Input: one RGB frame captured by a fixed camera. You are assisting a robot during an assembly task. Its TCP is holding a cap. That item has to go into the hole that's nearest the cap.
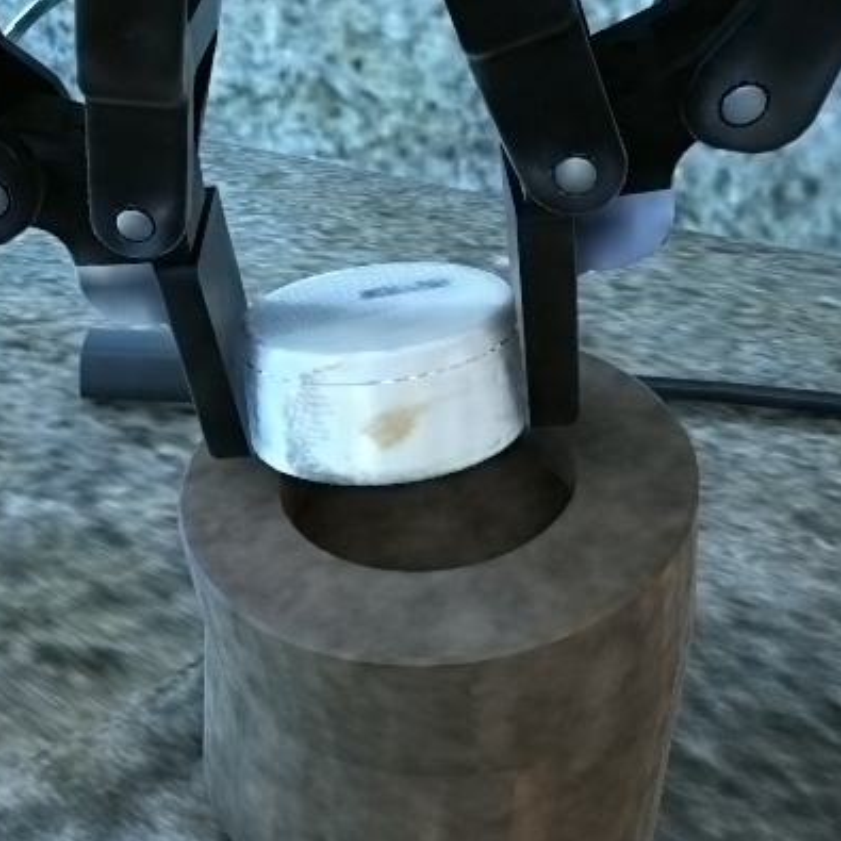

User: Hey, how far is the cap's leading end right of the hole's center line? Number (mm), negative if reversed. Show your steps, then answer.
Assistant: Leading end at (386, 422), hole at (423, 467)
Gap along the axis ≈ 4.9 mm
Pushed straight in, it lands at (390, 447)
Its miss has a component of 30.6 px left
Scale that way ≈ 6.77 px/mm
Offset = 30.6 / 6.77 = 4.5 mm
=> -4.5
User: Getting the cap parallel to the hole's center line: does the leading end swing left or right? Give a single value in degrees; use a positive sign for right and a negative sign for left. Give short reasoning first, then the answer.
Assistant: Leading end at (386, 422)
10 mm back along its center line: (379, 360)
If it were straight, that would be at (378, 368)
The difference has a component of 1.5 px right
At about 6.92 px/mm, that's 1.5 / 6.92 = 0.2 mm
Its tail end leans asin(0.2 / 10) = 1° that way, so its leading end points left
=> 1
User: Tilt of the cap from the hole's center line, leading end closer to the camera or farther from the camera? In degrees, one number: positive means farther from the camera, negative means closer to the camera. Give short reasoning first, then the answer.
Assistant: Leading end at (386, 422)
10 mm back along its center line: (379, 360)
If it were straight, that would be at (378, 368)
The difference has a component of 8.6 px farther from the camera
At about 3.87 px/mm, that's 8.6 / 3.87 = 2.2 mm
Its tail end leans asin(2.2 / 10) = 13° that way, so its leading end points closer to the camera
=> -13
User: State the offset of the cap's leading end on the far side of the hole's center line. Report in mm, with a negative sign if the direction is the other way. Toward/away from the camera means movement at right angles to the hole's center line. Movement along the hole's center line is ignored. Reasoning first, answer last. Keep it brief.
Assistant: Leading end at (386, 422), hole at (423, 467)
Gap along the axis ≈ 4.9 mm
Pushed straight in, it lands at (390, 447)
Its miss has a component of 23.5 px farther from the camera
Scale that way ≈ 4.21 px/mm
Offset = 23.5 / 4.21 = 5.6 mm
=> 5.6
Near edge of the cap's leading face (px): (394, 484)
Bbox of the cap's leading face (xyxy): [251, 369, 527, 486]
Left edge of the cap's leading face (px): (251, 436)
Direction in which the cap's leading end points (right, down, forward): [0.17, 0.92, 0.35]
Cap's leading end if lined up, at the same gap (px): (420, 441)
